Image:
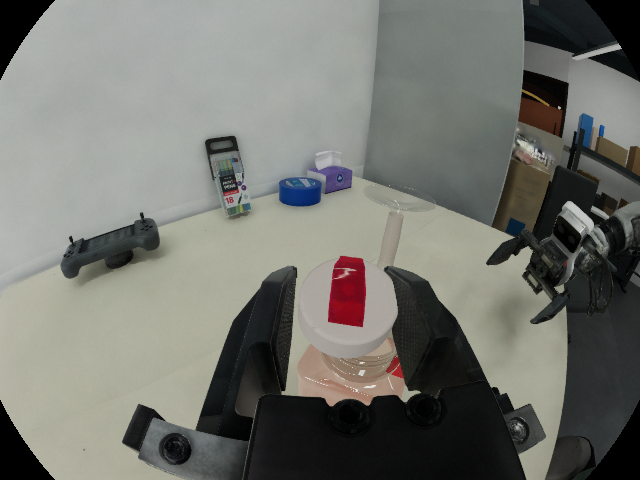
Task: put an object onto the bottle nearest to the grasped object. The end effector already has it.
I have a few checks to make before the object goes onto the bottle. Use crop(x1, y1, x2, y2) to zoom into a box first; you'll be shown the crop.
crop(230, 200, 470, 440)
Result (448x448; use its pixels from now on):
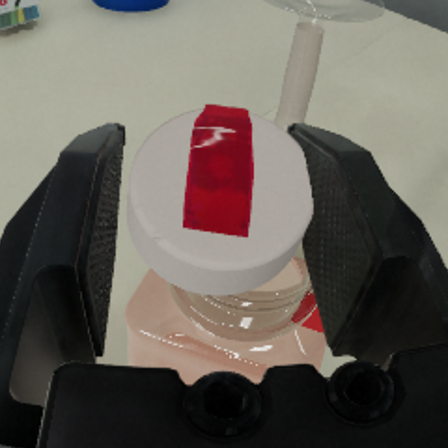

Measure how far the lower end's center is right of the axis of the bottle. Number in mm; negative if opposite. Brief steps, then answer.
Lower end at [217, 210], bottle at [257, 234]
Gap along the axis ≈ 7.7 mm
Pushed straight on, it lands at [213, 232]
Its miss has a component of 43.4 px left
Scale that way ≈ 4.22 px/mm
Offset = 43.4 / 4.22 = 10.3 mm
Answer: -10.3

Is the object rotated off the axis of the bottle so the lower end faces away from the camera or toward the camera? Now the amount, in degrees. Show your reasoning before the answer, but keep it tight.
Lower end at [217, 210]
10 mm back along its center line: [222, 189]
If it were straight, that would be at [222, 178]
The difference has a component of 9.5 px toward the camera
At about 3.25 px/mm, that's 9.5 / 3.25 = 2.9 mm
Its top leans asin(2.9 / 10) = 17° that way, so its lower end points away from the camera
Answer: Away, 17°

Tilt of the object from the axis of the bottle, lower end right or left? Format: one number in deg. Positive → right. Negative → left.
-3
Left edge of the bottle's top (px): [184, 218]
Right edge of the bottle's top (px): [329, 248]
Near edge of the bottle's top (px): [245, 294]
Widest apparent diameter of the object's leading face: 177 px
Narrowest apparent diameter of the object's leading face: 157 px
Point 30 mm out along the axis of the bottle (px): [283, 134]
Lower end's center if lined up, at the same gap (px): [263, 212]
